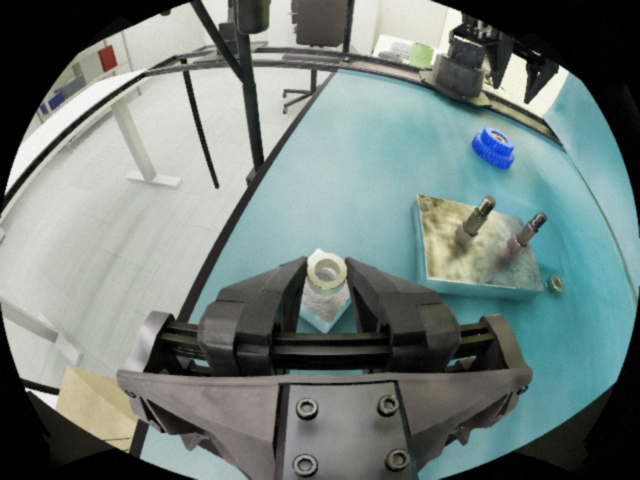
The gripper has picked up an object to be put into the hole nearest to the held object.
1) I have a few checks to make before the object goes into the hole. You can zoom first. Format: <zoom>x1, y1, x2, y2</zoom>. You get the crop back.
<zoom>270, 240, 370, 340</zoom>
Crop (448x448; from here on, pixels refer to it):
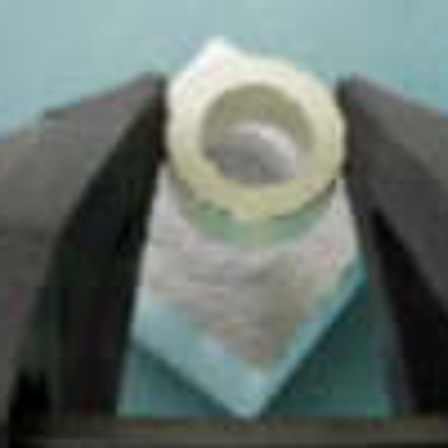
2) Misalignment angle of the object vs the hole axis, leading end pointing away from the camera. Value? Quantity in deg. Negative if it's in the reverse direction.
2
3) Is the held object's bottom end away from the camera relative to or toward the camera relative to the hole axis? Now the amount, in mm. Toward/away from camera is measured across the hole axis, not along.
4 mm toward
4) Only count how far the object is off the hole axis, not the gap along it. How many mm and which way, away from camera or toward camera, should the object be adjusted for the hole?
4 mm away from the camera.
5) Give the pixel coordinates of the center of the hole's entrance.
(220, 199)
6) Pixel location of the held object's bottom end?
(251, 170)
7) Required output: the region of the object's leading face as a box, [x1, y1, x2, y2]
[166, 95, 336, 250]
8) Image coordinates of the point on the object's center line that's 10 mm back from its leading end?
(255, 141)
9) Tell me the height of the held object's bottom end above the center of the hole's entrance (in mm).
19
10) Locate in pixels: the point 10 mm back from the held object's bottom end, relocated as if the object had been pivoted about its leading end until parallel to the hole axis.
(256, 138)
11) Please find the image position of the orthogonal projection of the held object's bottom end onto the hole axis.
(226, 144)
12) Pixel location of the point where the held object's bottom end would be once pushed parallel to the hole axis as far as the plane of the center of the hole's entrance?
(243, 222)
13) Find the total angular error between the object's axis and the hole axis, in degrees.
2
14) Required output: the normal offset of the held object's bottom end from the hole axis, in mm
6
